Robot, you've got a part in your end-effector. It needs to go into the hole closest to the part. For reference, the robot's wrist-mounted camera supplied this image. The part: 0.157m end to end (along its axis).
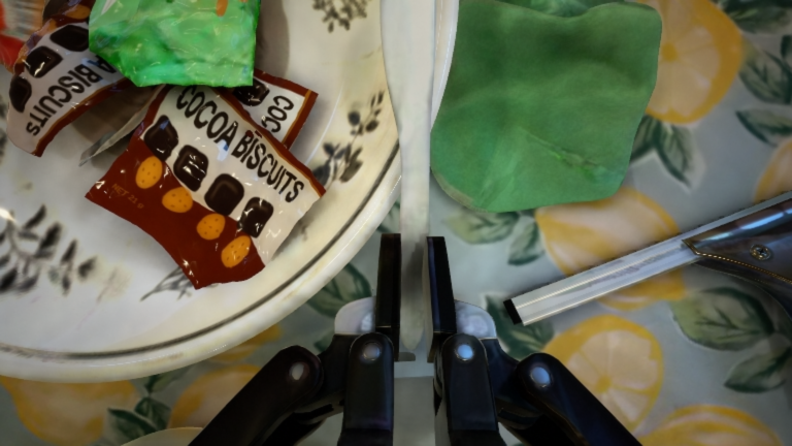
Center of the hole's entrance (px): [397, 356]
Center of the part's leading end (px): [411, 349]
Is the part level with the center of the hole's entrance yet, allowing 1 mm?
Yes
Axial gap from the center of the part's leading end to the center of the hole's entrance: 0.3 mm
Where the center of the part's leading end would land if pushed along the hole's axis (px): [411, 350]
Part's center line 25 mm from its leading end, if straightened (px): [407, 307]
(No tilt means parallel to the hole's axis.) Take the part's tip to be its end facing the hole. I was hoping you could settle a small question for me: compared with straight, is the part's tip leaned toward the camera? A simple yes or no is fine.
Yes
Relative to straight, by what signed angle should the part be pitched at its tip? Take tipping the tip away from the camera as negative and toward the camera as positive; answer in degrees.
-9°
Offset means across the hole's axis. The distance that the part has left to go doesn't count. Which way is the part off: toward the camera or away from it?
Away from the camera, 2.5 mm.
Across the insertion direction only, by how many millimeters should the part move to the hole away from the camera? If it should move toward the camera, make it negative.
-2.5 mm
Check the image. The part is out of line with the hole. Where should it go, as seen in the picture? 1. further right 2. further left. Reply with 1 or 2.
2
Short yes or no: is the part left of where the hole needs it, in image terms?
No
